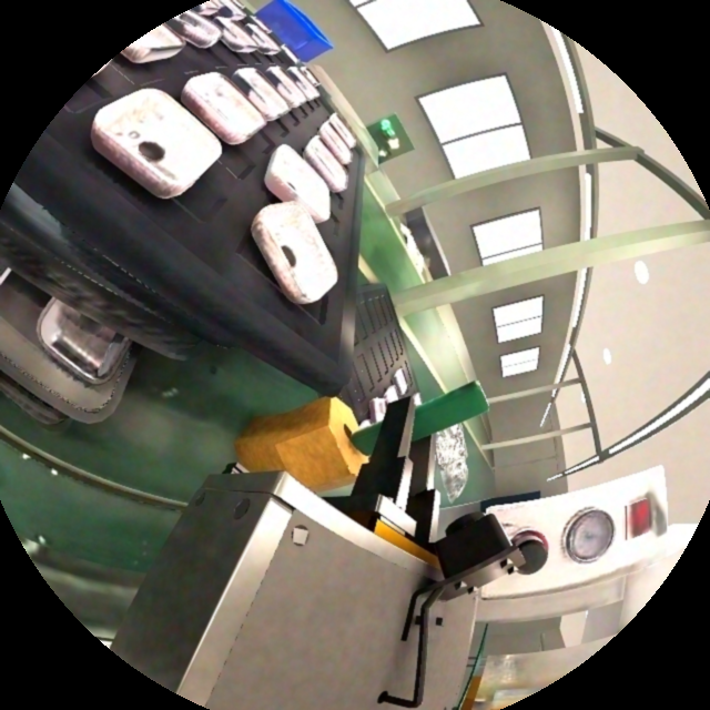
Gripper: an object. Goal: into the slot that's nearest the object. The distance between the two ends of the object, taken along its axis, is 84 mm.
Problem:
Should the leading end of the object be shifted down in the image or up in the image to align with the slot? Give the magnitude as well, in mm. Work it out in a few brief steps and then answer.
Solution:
Leading end at (358, 444), slot at (351, 437)
Gap along the axis ≈ 4.0 mm
Pushed straight in, it lands at (353, 446)
Its miss has a component of 9.6 px down in the image
Scale that way ≈ 1.5 px/mm
Offset = 9.6 / 1.5 = 6.4 mm
Final answer: 6.4 mm up
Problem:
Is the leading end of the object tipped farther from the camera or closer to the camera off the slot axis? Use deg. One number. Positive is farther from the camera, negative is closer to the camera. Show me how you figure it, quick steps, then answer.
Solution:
If it were straight, the object would be seen about 73° from end-on
It's seen about 59° from end-on
Its tail end leans 73 - 59 = 14° closer to the camera, so its leading end points farther from the camera
Final answer: 14
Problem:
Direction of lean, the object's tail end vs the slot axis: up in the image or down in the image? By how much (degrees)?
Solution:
1° down
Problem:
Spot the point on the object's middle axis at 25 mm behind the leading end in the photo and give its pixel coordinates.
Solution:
(392, 432)
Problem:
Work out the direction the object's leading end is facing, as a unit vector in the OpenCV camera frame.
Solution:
[-0.81, 0.43, 0.40]
